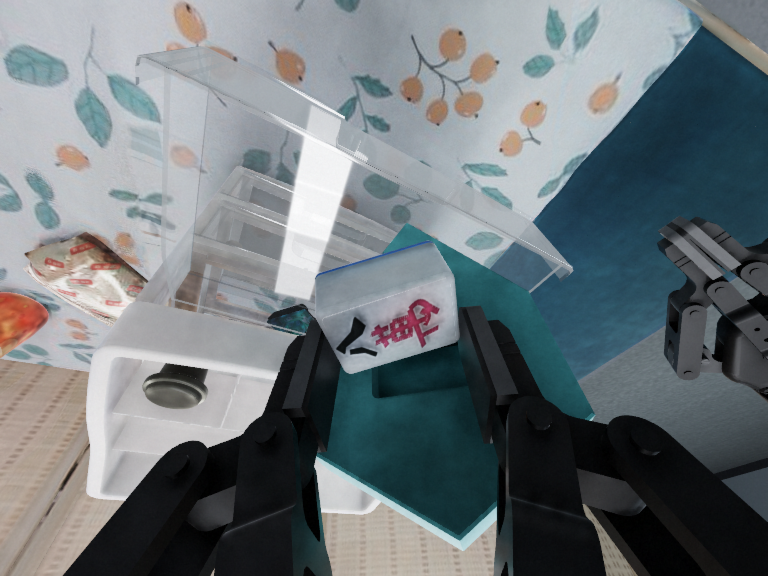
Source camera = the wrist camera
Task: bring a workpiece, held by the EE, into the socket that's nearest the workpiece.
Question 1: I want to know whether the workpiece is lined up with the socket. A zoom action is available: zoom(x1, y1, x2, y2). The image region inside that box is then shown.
zoom(290, 200, 570, 480)
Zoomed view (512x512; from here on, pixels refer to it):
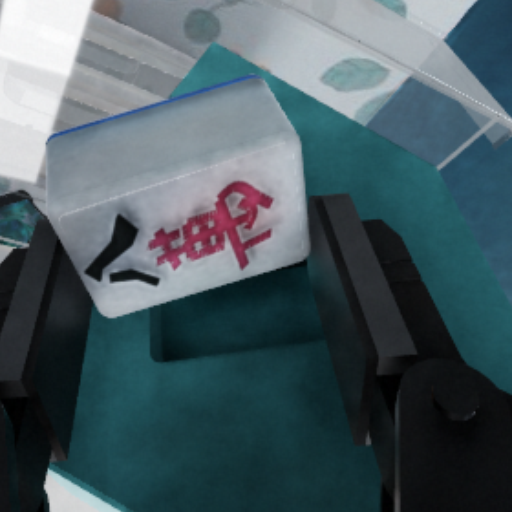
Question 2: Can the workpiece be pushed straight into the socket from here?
No. Swing the workpiece's rear end 2.4 degrees towards the camera, pivoting on its leading end. Turn it 9.5 degrees clockwise, as seen from its rear end. Move the workpiece 10.0 mm right and 4.6 mm towards the camera. Then push it straight in.
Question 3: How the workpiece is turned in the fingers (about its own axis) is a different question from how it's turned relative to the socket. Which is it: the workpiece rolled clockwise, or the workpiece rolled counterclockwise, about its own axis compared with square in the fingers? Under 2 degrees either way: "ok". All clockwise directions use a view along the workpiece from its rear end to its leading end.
counterclockwise
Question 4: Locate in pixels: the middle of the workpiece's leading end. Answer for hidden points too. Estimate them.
[197, 253]
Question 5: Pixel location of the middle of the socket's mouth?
[255, 293]
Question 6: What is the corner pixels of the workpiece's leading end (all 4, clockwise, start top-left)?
[96, 244], [276, 190], [312, 262], [105, 324]
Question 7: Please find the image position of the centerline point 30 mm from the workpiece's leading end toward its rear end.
[165, 148]
